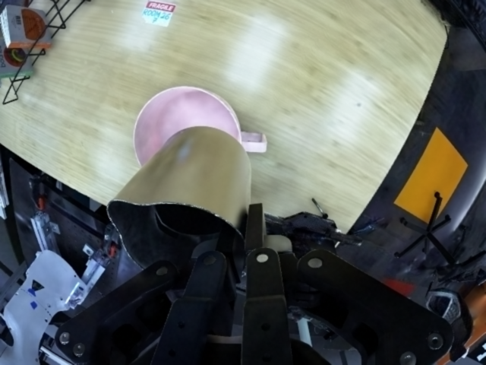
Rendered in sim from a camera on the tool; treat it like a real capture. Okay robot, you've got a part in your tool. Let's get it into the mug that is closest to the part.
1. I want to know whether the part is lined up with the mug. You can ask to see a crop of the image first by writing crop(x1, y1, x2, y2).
crop(90, 0, 390, 300)
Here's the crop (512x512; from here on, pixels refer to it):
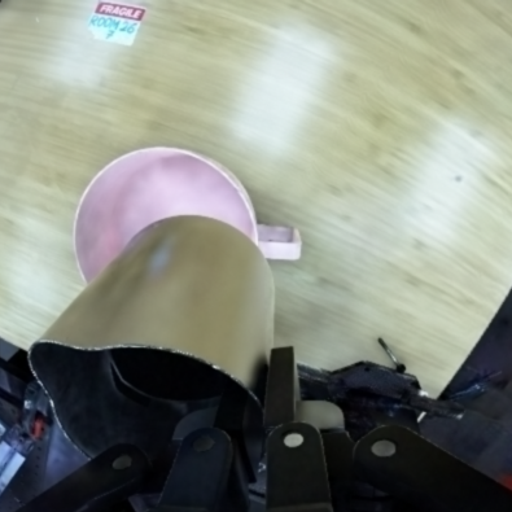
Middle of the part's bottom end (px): [193, 289]
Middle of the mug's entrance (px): [159, 246]
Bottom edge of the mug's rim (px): [168, 331]
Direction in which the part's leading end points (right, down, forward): [-0.01, -0.55, 0.84]
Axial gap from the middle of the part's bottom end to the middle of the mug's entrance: 63 mm
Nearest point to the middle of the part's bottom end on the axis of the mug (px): [125, 280]
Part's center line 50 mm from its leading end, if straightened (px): [169, 341]
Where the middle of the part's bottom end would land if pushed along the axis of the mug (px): [211, 253]

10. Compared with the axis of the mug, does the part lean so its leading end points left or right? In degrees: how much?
Left, 1 degree

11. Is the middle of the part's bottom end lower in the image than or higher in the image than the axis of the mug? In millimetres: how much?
Lower, 5 mm

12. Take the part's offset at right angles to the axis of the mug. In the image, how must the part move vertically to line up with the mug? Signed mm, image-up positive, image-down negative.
+5 mm

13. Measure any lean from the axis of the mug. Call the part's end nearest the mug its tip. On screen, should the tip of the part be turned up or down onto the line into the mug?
down

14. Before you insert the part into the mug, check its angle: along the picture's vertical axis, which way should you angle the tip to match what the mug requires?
Down
